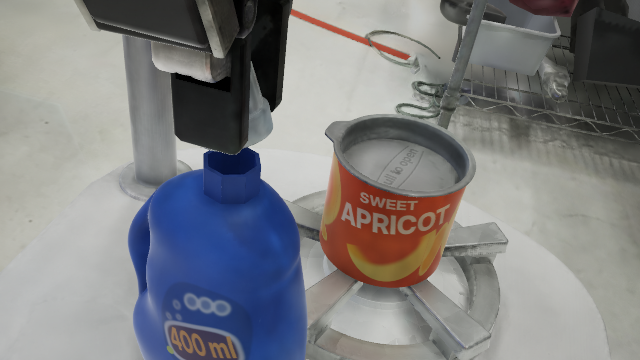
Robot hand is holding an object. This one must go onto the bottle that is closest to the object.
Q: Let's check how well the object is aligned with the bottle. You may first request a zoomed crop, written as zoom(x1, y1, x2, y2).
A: zoom(190, 80, 310, 200)
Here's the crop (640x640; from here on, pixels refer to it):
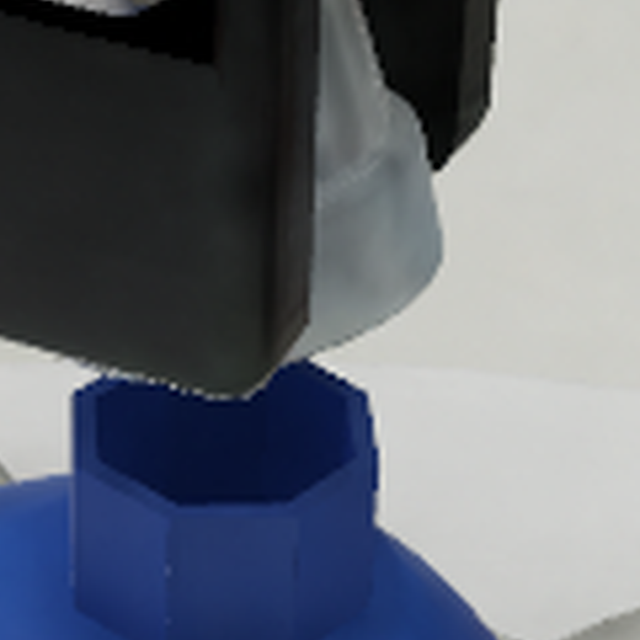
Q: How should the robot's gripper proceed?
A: Tilt the object's upper end 15.1° right and 8.1° towards the camera, pivoting on its leading end. Move the object 0.1 cm left and 0.3 cm towards the camera. Then guide it straight on.
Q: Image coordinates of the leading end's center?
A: (246, 289)
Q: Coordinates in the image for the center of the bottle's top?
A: (226, 426)
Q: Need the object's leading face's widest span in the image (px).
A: 409 px
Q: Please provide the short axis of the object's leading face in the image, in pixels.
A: 168 px
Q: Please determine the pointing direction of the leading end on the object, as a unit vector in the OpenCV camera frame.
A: [0.15, 0.85, 0.50]
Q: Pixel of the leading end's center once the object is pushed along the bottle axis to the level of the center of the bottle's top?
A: (240, 401)
